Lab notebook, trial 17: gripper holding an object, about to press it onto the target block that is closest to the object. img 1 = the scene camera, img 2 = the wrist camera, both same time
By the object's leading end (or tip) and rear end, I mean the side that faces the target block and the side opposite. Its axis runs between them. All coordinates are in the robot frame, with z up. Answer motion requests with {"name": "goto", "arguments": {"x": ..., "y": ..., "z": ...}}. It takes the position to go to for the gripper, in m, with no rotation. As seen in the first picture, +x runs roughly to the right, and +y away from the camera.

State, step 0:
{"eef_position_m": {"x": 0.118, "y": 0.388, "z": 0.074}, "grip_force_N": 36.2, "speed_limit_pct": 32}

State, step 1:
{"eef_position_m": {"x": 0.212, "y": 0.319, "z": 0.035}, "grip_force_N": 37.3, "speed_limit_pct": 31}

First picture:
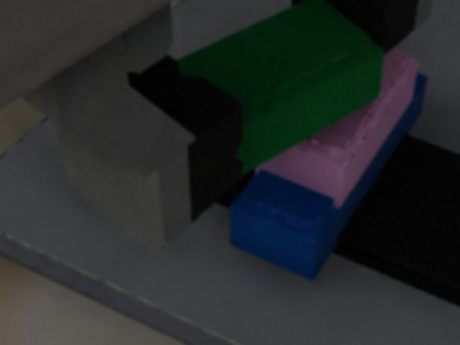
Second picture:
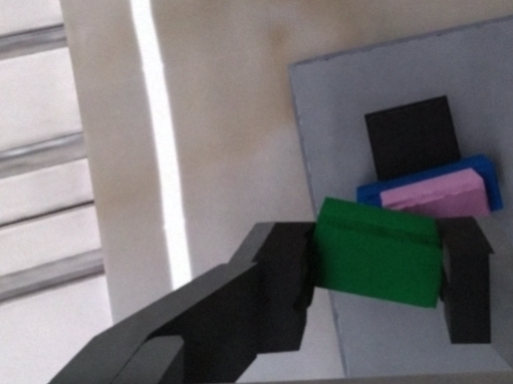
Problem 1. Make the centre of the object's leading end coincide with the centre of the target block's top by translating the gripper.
{"name": "goto", "arguments": {"x": 0.225, "y": 0.334, "z": 0.028}}

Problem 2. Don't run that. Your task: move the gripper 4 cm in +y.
{"name": "goto", "arguments": {"x": 0.212, "y": 0.359, "z": 0.035}}
